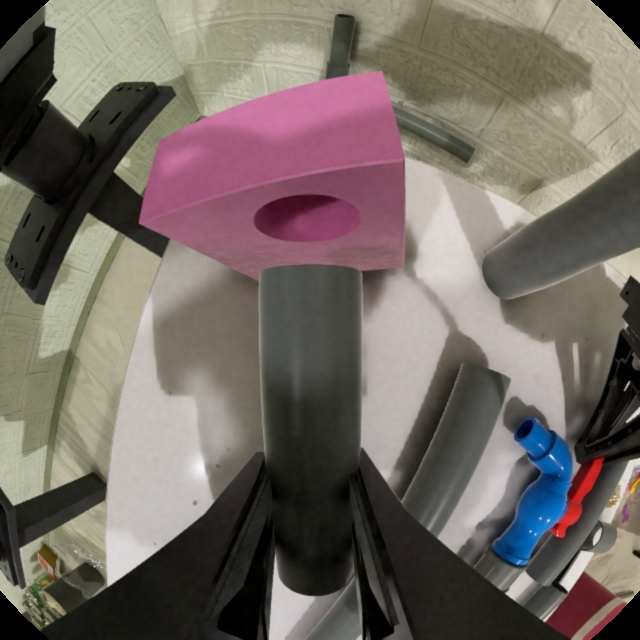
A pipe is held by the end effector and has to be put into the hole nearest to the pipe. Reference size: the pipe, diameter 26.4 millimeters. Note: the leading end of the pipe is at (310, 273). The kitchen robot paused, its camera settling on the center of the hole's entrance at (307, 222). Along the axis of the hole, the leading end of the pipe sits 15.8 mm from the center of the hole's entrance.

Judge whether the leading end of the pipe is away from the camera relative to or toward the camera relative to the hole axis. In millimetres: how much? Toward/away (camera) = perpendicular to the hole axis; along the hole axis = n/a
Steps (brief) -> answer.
Leading end at (310, 273), hole at (307, 222)
Gap along the axis ≈ 15.8 mm
Pushed straight in, it lands at (309, 218)
Its miss has a component of 3.7 px toward the camera
Scale that way ≈ 1.58 px/mm
Offset = 3.7 / 1.58 = 2.3 mm
=> 2.3 mm toward
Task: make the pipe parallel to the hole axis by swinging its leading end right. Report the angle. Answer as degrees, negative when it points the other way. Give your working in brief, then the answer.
Leading end at (310, 273)
50 mm back along its center line: (312, 456)
If it were straight, that would be at (316, 466)
The difference has a component of 4.0 px left
At about 3.74 px/mm, that's 4.0 / 3.74 = 1.1 mm
Its back end leans asin(1.1 / 50) = 1° that way, so its leading end points right
=> -1
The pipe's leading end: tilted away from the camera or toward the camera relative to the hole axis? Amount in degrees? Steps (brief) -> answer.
If it were straight, the pipe would be seen about 74° from end-on
It's seen about 81° from end-on
Its back end leans 81 - 74 = 7° away from the camera, so its leading end points toward the camera
=> 7 degrees toward
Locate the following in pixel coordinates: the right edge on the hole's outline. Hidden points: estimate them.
(360, 221)
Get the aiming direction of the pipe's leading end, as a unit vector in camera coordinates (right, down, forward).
[-0.01, -1.00, -0.01]
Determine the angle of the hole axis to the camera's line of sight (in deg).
64
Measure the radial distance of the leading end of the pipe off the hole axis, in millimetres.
2.4
